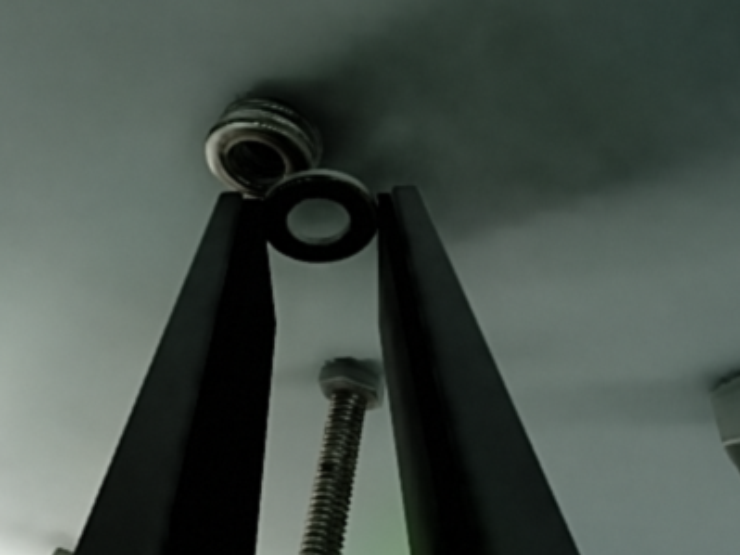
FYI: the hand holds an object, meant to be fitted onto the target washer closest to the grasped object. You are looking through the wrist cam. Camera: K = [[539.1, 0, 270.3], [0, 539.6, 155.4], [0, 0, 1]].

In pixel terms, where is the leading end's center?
x=318, y=215
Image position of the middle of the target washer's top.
x=256, y=164
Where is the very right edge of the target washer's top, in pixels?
x=309, y=184
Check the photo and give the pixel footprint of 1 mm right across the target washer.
5.7
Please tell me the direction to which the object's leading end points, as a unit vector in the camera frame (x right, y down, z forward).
[0.06, -0.59, 0.81]
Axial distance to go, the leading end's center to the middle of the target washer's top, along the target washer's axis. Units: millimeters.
5 mm
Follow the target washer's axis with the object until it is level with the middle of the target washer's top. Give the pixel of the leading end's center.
x=325, y=192
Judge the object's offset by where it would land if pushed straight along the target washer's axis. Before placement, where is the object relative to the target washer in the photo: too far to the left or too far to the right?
It's too far to the right.
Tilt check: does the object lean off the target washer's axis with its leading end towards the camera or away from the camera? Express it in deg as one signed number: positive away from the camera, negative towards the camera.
10.0
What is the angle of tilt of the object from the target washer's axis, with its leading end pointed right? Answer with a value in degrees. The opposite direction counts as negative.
-10.8
